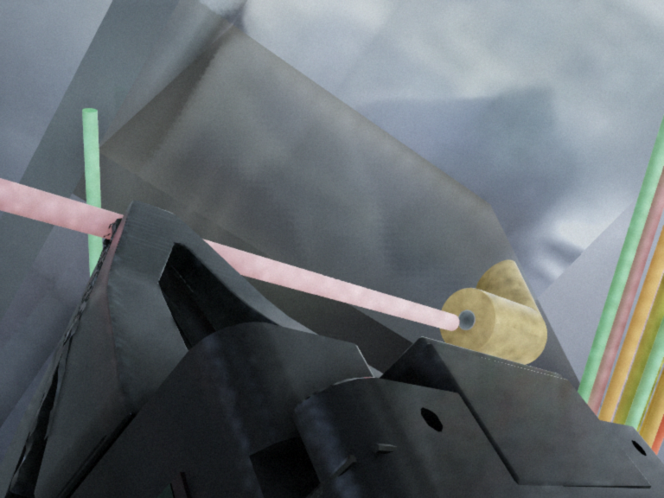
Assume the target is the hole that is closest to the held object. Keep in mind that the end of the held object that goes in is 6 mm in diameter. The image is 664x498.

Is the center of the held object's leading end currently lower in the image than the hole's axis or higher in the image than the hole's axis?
lower
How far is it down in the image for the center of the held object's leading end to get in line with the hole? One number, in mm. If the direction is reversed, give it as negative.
-2
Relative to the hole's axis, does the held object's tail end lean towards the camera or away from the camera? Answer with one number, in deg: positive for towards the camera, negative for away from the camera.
0
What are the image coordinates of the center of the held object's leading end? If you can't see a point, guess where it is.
(452, 322)
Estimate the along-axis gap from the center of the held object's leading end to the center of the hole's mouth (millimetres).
11 mm
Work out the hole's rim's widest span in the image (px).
18 px
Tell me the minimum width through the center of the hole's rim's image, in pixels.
15 px
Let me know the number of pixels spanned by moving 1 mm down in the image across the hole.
2.7
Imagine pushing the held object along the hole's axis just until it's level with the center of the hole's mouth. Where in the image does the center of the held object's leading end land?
(468, 327)
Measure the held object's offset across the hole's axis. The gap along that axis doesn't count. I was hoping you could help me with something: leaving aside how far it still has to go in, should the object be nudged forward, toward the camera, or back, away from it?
back
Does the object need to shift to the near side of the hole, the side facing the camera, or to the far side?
far
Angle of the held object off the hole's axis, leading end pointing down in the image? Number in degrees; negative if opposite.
0
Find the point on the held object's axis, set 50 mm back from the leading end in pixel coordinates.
(359, 296)
